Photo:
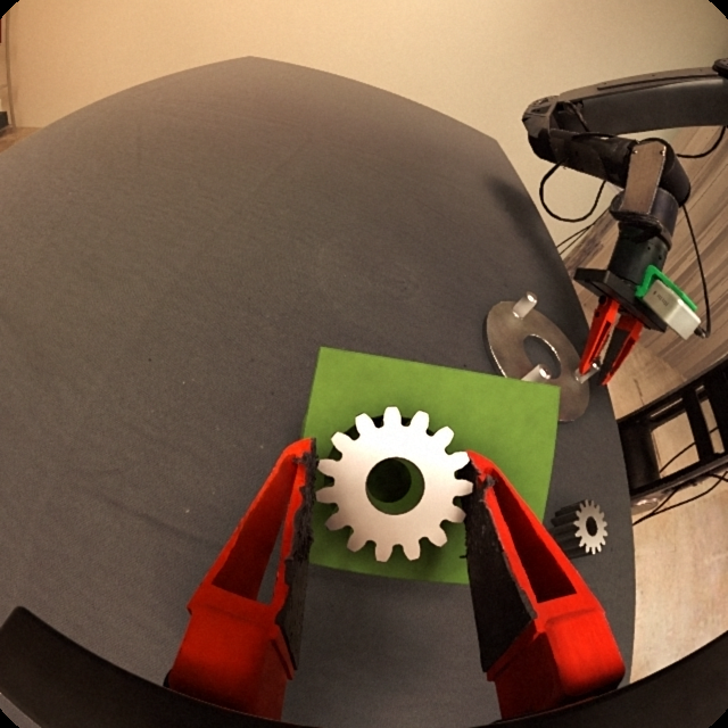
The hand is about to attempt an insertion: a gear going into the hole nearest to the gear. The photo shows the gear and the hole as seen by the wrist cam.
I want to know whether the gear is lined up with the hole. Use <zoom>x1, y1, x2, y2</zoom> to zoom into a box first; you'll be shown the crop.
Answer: <zoom>270, 380, 530, 640</zoom>
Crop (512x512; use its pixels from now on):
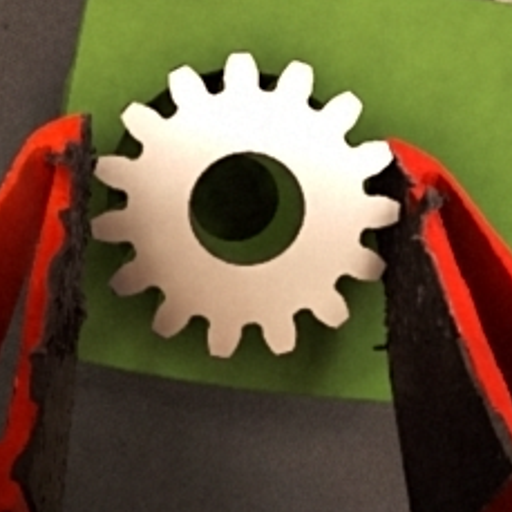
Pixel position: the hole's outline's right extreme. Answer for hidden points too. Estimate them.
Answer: (358, 190)
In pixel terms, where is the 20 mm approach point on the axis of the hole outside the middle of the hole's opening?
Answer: (239, 211)
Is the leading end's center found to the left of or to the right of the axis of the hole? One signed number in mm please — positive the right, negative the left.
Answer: 0.1
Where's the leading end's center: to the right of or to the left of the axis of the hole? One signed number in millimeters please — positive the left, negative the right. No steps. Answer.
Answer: -0.1
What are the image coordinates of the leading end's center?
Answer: (234, 198)
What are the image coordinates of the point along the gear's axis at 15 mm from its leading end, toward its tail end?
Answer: (241, 203)
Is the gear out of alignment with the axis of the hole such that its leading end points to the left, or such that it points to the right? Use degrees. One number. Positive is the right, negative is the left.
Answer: -1
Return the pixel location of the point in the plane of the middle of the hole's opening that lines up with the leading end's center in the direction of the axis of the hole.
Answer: (234, 196)
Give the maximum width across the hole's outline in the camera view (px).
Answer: 251
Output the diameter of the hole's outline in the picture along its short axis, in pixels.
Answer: 244
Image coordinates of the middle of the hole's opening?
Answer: (233, 194)
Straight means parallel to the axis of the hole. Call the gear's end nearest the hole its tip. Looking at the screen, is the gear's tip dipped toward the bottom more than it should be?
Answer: Yes
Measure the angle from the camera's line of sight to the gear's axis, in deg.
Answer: 5
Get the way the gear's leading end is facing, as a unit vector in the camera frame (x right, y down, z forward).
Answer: [0.01, 0.28, 0.96]
